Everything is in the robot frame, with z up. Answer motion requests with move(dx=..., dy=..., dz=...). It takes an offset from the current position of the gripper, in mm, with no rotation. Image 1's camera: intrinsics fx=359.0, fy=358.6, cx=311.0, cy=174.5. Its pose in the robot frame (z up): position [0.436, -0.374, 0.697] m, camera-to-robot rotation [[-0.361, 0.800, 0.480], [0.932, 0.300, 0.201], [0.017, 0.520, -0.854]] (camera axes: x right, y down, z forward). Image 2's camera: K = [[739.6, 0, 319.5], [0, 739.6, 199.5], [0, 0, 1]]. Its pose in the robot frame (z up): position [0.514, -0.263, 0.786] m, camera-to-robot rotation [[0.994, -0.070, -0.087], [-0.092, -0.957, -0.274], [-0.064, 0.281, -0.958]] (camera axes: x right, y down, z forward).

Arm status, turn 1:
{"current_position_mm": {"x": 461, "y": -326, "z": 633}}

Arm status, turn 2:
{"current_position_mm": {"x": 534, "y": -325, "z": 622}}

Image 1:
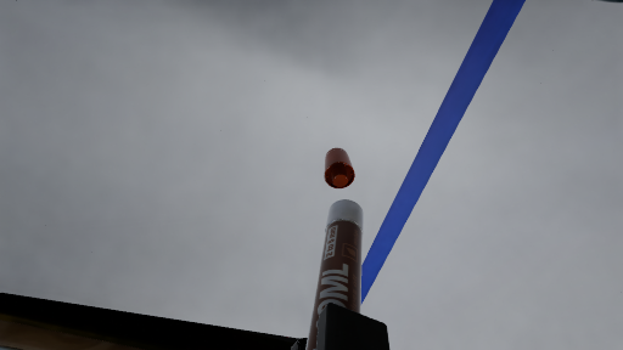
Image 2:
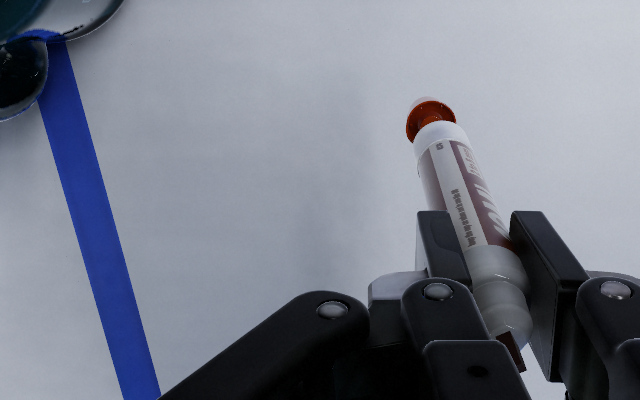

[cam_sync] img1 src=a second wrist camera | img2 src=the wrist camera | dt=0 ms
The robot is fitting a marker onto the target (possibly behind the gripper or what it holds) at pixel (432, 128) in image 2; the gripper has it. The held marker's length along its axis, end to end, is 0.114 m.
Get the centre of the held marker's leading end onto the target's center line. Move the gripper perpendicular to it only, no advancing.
move(dx=0, dy=0, dz=0)

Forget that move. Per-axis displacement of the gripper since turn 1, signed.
{"x": 73, "y": 1, "z": -11}

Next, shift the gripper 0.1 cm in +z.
move(dx=0, dy=0, dz=1)
